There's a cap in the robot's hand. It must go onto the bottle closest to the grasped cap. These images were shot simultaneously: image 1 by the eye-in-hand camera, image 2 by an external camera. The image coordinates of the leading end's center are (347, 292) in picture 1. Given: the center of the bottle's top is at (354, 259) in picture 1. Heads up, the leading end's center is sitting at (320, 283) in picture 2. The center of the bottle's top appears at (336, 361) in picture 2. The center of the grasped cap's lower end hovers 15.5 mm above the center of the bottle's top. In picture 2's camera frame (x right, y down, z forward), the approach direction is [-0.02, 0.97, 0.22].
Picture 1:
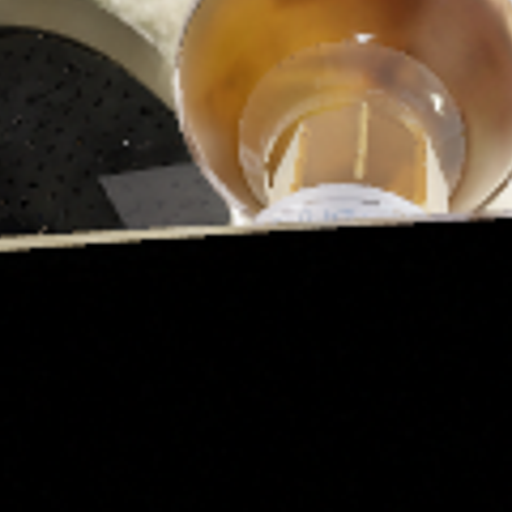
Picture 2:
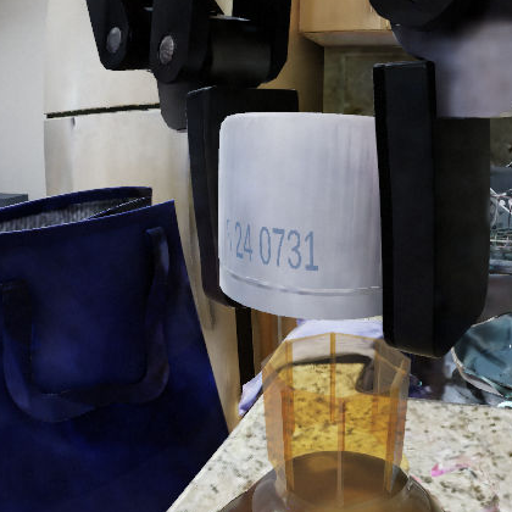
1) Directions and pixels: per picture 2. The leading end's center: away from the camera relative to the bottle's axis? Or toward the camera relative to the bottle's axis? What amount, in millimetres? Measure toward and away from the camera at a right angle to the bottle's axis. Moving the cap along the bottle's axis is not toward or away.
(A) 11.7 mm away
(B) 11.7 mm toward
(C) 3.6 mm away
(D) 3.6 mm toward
D
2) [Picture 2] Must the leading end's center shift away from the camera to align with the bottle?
yes
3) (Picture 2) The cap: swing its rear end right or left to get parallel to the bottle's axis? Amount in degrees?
left, 2°
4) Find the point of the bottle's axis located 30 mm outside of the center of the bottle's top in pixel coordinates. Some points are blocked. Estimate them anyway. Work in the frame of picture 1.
(341, 397)
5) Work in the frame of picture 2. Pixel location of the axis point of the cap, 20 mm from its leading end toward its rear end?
(326, 150)
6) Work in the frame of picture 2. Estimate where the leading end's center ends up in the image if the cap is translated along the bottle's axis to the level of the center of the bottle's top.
(320, 372)
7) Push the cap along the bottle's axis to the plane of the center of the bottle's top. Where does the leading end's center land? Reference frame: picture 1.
(353, 228)
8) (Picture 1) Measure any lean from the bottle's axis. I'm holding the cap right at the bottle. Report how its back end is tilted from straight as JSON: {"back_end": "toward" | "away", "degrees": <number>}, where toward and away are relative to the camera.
{"back_end": "away", "degrees": 2}
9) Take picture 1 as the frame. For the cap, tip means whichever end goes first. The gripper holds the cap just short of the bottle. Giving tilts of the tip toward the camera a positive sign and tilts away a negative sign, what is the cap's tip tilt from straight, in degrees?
+2°
